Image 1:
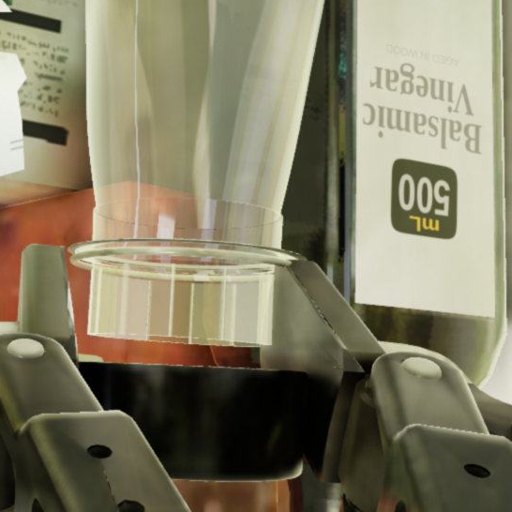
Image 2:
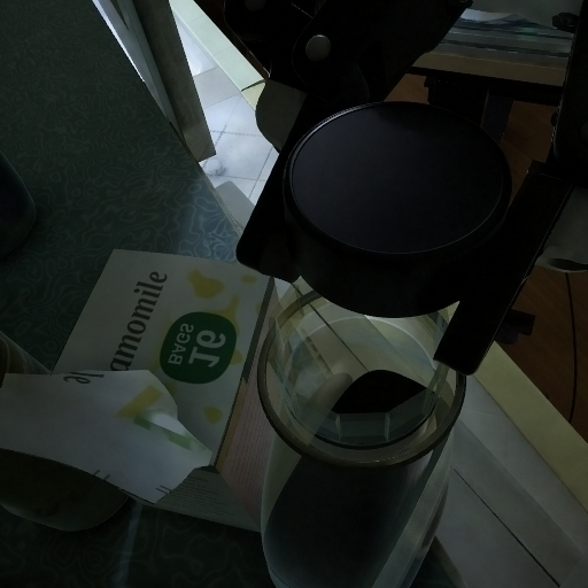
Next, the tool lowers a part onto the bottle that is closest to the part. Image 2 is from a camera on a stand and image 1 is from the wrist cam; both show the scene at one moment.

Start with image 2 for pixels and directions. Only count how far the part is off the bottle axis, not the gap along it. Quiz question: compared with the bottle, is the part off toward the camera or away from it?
Away from it
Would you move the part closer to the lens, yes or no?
Yes
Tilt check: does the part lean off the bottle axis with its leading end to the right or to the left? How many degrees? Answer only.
left, 1°
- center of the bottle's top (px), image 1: [180, 340]
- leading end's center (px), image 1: [176, 365]
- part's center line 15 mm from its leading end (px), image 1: [173, 460]
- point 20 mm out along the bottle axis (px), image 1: [174, 451]
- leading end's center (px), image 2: [389, 230]
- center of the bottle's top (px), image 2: [357, 332]
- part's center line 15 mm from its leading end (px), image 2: [393, 175]
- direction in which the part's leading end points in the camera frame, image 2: [0.10, 0.54, 0.83]
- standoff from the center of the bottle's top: 4.9 mm
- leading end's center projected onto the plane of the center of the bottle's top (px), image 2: [388, 245]
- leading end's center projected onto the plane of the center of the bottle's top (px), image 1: [178, 335]
